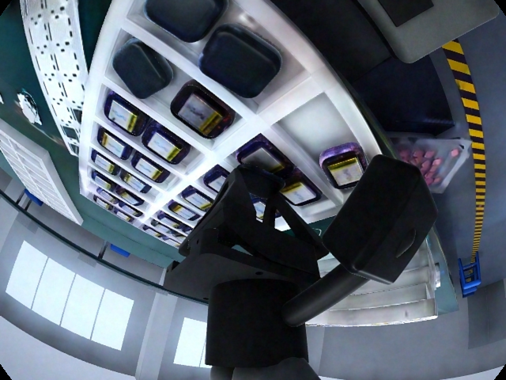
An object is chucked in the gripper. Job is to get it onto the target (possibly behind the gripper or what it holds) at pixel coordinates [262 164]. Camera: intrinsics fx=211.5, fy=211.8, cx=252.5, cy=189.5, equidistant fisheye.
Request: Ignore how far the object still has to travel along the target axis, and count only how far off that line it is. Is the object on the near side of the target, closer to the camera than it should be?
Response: No

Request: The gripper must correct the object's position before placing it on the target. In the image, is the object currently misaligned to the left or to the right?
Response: To the left

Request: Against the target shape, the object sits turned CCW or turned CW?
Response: CCW

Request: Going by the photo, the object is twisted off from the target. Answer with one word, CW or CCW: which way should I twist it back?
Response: CW

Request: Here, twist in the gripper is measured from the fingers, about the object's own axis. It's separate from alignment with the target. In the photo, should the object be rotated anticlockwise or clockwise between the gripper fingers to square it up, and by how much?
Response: It should be rotated 11° clockwise between the fingers.
